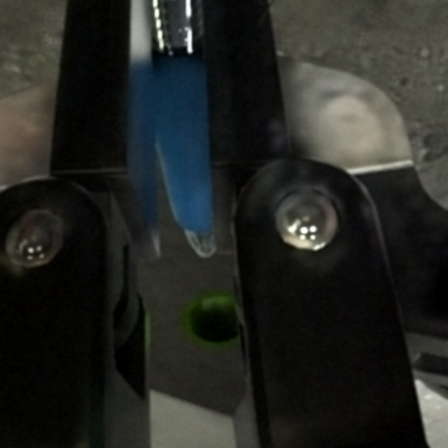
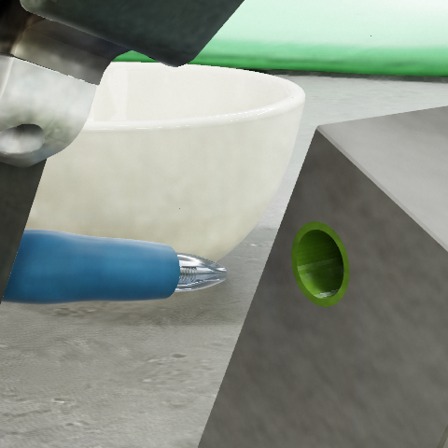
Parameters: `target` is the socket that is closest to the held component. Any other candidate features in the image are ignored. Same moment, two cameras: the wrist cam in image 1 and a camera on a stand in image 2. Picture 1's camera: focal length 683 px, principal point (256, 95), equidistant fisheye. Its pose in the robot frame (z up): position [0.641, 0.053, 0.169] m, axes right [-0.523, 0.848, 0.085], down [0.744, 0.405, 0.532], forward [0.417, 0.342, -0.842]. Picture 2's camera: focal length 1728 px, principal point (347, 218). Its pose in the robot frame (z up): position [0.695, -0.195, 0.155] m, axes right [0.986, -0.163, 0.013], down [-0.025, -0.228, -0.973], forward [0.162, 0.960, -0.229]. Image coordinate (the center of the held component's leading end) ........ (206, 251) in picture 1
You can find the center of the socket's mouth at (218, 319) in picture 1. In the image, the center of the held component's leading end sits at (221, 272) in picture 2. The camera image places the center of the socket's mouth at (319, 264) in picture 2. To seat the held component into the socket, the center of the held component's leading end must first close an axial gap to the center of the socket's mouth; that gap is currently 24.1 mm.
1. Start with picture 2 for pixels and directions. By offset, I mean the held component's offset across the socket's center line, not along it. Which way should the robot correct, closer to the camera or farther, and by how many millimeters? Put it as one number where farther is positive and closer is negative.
+1 mm
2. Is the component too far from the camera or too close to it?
Too close to the camera, by 1 mm.
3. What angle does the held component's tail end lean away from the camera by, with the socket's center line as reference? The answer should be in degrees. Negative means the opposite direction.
-3.4
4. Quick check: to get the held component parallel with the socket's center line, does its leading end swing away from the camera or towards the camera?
Towards
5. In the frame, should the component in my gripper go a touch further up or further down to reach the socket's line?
down
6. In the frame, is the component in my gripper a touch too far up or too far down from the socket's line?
up
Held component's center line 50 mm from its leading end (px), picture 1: (182, 52)
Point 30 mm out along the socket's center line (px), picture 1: (206, 220)
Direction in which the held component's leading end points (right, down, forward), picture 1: [0.01, 0.72, 0.69]
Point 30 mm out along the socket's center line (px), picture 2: (193, 292)
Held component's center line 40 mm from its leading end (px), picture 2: (31, 266)
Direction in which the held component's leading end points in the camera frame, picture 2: [0.72, 0.05, 0.70]
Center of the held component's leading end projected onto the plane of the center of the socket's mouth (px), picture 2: (322, 251)
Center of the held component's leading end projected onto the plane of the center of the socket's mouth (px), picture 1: (216, 328)
